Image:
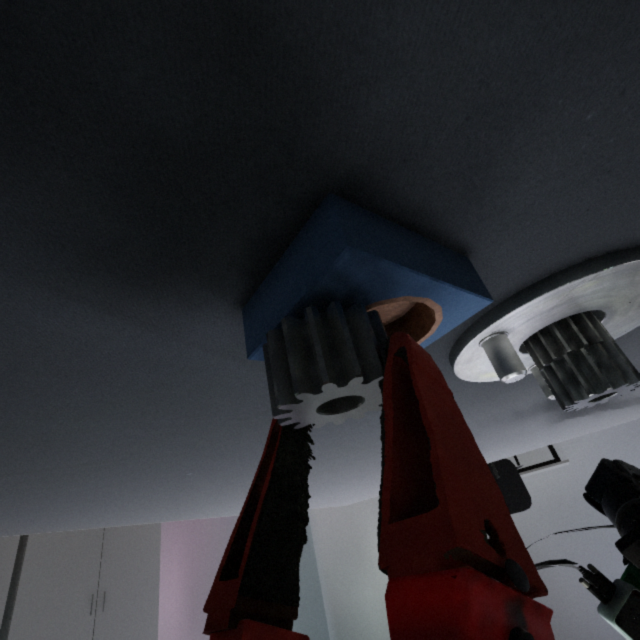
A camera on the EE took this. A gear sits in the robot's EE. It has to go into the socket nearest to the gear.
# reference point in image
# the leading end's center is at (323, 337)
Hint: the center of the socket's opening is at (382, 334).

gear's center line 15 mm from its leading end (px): (333, 376)
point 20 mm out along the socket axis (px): (399, 381)
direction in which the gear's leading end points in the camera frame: [-0.21, -0.82, 0.53]

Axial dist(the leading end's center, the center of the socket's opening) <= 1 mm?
no
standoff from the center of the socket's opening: 3.6 mm

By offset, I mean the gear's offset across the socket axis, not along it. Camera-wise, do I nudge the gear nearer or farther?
farther

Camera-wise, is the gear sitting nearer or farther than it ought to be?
nearer

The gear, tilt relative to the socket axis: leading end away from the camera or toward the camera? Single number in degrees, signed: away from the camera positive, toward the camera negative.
-1

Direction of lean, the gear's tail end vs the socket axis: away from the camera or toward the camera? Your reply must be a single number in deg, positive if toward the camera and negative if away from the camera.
-1
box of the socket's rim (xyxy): [329, 301, 435, 360]
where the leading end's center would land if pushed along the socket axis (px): (321, 328)
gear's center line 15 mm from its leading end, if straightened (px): (333, 375)
